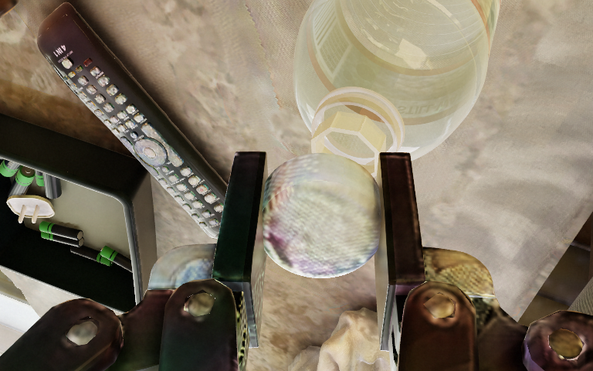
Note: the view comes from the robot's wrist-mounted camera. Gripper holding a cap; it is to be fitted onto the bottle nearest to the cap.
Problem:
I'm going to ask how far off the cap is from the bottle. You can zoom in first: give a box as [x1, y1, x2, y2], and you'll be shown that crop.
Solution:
[120, 0, 490, 370]
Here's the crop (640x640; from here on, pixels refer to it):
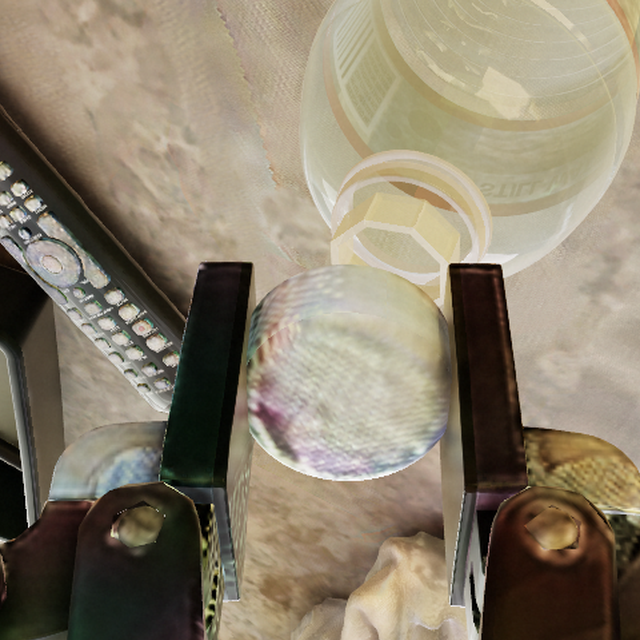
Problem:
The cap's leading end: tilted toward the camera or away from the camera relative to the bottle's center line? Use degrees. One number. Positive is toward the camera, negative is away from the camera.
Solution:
-14
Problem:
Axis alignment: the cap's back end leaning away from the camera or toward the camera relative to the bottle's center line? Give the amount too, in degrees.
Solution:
14° toward
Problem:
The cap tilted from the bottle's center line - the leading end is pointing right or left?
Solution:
Left
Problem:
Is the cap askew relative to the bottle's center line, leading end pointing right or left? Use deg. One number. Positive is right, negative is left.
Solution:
-14
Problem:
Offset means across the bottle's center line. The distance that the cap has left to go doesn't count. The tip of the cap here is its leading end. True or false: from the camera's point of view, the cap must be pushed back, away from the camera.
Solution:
True
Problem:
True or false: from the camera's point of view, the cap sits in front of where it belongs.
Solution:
True
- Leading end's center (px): [347, 352]
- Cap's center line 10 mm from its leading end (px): [346, 401]
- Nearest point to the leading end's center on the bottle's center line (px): [310, 444]
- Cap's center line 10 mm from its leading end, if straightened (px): [321, 408]
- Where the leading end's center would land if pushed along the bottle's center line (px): [426, 179]
